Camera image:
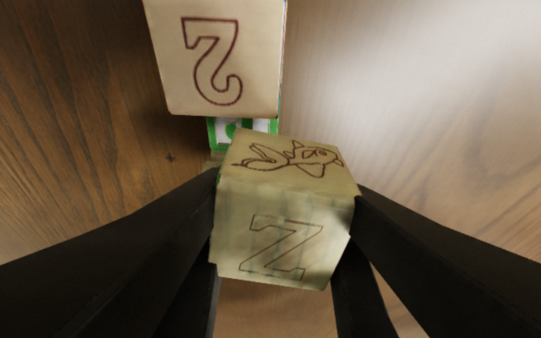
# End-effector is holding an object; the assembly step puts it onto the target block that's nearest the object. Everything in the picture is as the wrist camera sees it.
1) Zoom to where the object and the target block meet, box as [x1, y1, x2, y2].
[120, 0, 410, 290]
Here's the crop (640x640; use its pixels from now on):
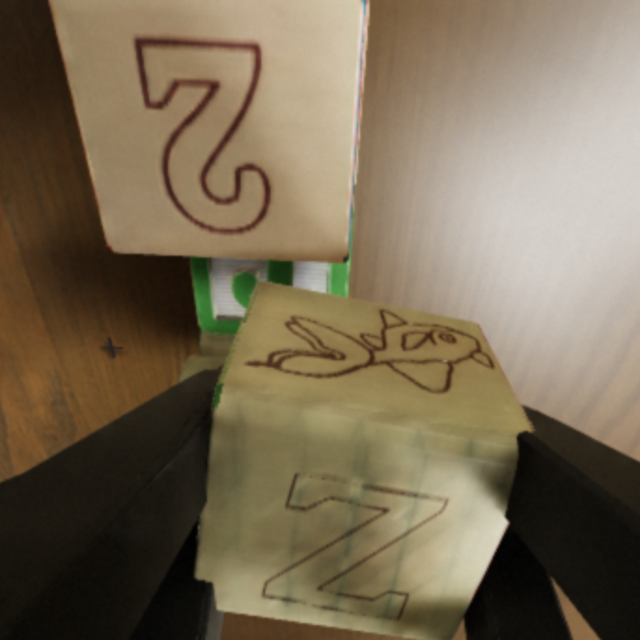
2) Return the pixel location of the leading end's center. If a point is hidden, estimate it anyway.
[346, 389]
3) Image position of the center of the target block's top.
[269, 273]
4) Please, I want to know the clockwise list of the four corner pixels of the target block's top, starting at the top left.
[178, 190], [356, 199], [345, 342], [197, 334]
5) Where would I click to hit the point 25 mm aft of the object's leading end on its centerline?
[347, 508]
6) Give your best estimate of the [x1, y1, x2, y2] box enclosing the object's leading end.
[234, 276, 476, 481]
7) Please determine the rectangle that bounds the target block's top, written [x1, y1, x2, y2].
[178, 190, 356, 342]
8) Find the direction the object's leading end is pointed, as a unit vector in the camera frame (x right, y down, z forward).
[0.02, -0.49, 0.87]
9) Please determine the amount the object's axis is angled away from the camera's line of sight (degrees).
31°
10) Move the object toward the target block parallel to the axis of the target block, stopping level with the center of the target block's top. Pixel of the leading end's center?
[347, 284]
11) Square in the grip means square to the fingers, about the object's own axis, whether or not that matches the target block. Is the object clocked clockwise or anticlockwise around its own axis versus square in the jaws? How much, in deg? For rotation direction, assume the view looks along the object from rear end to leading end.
clockwise, 9°
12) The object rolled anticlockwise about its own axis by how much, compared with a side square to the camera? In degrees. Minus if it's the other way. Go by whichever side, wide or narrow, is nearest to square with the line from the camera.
-13
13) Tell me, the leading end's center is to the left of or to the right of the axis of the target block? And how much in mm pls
right, 14.8 mm
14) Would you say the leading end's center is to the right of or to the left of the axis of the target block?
right
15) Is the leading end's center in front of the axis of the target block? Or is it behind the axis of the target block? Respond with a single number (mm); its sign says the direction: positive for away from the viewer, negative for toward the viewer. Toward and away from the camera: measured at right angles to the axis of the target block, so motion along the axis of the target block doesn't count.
0.4
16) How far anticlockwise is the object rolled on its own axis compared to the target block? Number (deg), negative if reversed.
-9
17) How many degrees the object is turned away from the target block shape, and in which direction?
9° clockwise
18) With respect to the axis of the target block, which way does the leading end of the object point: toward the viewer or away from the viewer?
away
